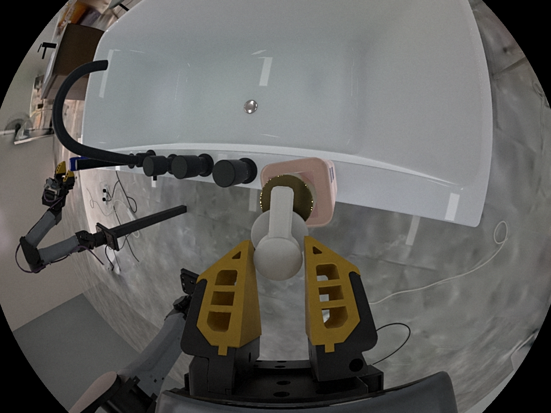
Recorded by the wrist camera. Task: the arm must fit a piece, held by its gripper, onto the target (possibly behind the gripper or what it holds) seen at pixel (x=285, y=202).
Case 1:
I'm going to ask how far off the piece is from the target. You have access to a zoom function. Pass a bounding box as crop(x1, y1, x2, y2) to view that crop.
crop(190, 160, 380, 350)
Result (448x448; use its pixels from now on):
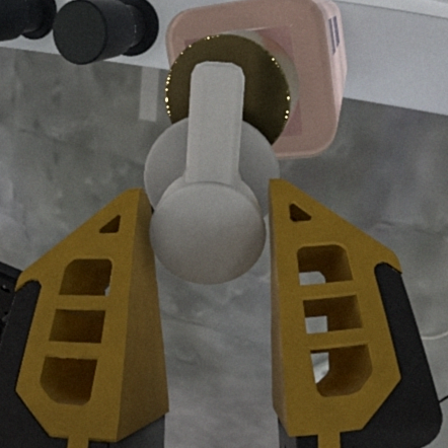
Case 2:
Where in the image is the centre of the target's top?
(224, 99)
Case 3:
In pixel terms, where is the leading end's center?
(211, 178)
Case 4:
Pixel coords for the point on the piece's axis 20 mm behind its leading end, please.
(209, 205)
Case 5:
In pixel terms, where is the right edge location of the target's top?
(290, 104)
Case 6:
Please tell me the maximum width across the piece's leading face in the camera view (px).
135
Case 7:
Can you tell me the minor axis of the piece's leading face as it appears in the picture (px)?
124
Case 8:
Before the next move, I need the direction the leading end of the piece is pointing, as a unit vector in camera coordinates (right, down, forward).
[0.05, -0.23, 0.97]
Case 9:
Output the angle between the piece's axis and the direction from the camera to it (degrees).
22
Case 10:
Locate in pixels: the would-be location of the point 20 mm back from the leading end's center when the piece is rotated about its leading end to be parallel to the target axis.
(189, 204)
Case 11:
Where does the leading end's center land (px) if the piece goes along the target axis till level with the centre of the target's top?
(219, 170)
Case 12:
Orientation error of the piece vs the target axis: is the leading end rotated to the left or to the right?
Left
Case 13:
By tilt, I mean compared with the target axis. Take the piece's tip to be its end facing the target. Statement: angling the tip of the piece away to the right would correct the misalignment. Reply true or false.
true
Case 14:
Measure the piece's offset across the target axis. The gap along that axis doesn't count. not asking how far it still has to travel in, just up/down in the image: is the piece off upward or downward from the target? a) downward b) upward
a
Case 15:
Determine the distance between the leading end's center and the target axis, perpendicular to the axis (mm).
23.4
